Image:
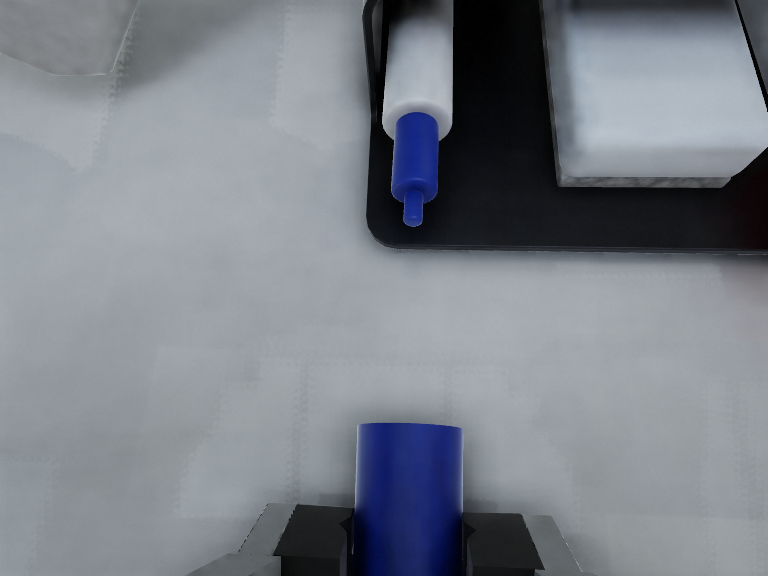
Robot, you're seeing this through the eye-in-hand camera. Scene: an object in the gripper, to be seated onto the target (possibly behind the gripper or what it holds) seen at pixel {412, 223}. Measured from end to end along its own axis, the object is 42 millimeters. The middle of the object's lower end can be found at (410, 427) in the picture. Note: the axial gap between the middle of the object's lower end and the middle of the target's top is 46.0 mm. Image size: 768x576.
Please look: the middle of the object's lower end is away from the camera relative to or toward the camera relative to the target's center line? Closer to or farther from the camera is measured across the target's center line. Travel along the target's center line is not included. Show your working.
Leading end at (410, 427), target at (412, 223)
Gap along the axis ≈ 46.0 mm
Pushed straight on, it lands at (414, 205)
Its miss has a component of 18.0 px toward the camera
Scale that way ≈ 2.26 px/mm
Offset = 18.0 / 2.26 = 8.0 mm
Answer: toward
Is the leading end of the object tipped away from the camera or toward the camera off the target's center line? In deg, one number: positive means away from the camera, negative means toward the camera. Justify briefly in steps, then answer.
Leading end at (410, 427)
20 mm back along its center line: (407, 552)
If it were straight, that would be at (407, 552)
The difference has a component of 0.2 px away from the camera
At about 0.87 px/mm, that's 0.2 / 0.87 = 0.2 mm
Its tail end leans asin(0.2 / 20) = 1° that way, so its leading end points toward the camera
Answer: -1
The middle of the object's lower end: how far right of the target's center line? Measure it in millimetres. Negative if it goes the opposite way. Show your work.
Leading end at (410, 427), target at (412, 223)
Gap along the axis ≈ 46.0 mm
Pushed straight on, it lands at (414, 205)
Its miss has a component of 1.7 px right
Scale that way ≈ 4.51 px/mm
Offset = 1.7 / 4.51 = 0.4 mm
Answer: 0.4
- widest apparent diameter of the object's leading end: 105 px
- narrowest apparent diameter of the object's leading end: 9 px
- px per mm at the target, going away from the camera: 2.1
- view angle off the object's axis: 86°
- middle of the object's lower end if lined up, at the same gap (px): (407, 431)
